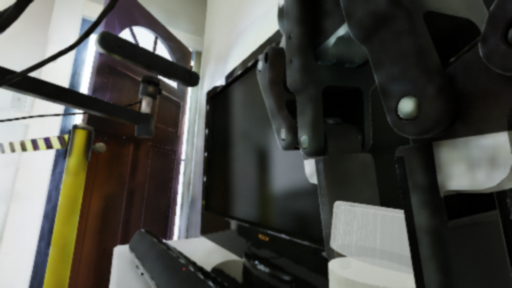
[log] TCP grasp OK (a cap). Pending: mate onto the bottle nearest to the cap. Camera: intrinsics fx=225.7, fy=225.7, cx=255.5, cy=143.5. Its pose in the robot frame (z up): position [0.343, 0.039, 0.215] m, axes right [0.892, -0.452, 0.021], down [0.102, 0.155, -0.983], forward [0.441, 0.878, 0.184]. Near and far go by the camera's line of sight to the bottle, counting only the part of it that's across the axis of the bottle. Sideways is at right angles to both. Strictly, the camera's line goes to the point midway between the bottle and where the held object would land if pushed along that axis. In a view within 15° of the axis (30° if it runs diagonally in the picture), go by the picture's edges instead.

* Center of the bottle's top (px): (372, 269)
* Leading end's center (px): (384, 256)
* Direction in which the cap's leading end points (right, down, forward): [-0.14, 0.97, -0.19]
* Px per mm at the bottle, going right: 4.0
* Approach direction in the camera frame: [-0.02, 0.98, -0.18]
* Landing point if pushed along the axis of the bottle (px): (385, 271)

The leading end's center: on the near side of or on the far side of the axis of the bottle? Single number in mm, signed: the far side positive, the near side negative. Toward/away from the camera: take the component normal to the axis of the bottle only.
-0.3

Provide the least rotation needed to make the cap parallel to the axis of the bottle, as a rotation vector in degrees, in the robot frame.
[-3, -6, 0]

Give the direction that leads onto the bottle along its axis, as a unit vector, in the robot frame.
[0.00, 0.00, -1.00]

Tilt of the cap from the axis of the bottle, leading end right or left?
Left

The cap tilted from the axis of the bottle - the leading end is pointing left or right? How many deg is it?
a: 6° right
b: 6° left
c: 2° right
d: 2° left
b

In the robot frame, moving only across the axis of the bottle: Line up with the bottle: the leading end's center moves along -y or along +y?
+y

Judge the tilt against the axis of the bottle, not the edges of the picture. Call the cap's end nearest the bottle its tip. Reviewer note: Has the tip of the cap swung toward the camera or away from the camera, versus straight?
The tip has swung 3° toward the camera.

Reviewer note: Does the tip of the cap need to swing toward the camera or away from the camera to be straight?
The tip needs to swing 3° away from the camera.
